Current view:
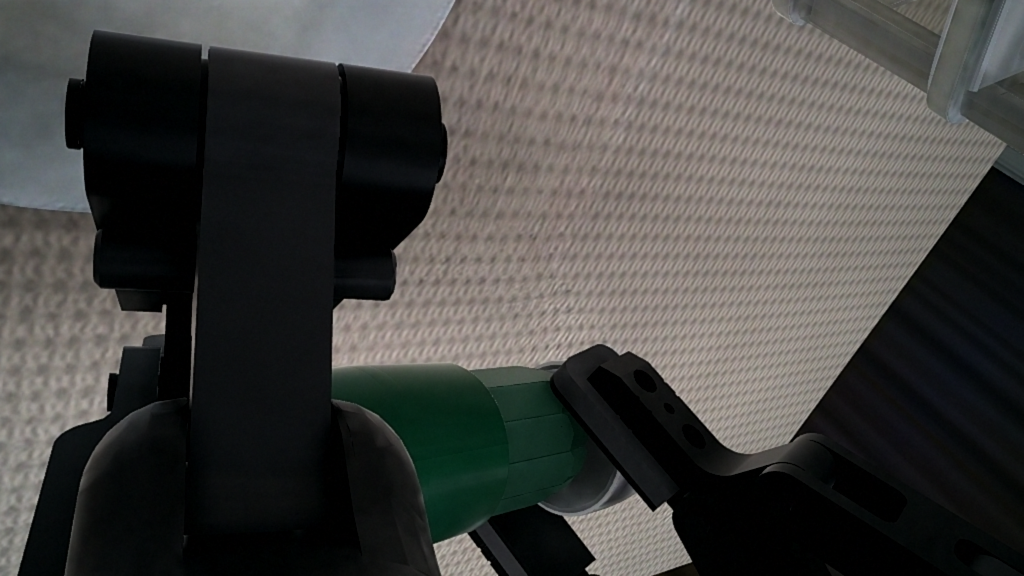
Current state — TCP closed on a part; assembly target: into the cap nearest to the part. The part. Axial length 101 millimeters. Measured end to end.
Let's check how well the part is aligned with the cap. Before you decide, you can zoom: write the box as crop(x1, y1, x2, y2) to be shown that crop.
crop(290, 196, 670, 576)
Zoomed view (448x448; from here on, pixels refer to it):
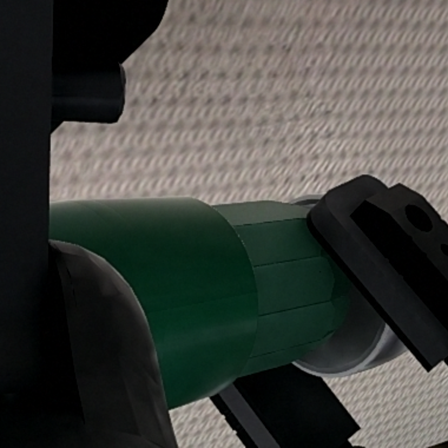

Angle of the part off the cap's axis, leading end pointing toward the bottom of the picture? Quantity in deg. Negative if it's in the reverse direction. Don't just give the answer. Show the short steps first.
Leading end at (295, 276)
30 mm back along its center line: (191, 295)
If it were straight, that would be at (191, 296)
The difference has a component of 0.8 px toward the top of the picture
At about 5.45 px/mm, that's 0.8 / 5.45 = 0.1 mm
Its back end leans asin(0.1 / 30) = 0° that way
Answer: 0
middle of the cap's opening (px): (318, 285)
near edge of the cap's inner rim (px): (383, 273)
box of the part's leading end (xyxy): [243, 204, 353, 348]
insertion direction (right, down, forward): [0.67, 0.00, 0.74]
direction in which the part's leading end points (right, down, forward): [0.67, 0.00, 0.74]
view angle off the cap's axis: 40°
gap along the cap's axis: 6.5 mm
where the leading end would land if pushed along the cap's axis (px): (316, 272)
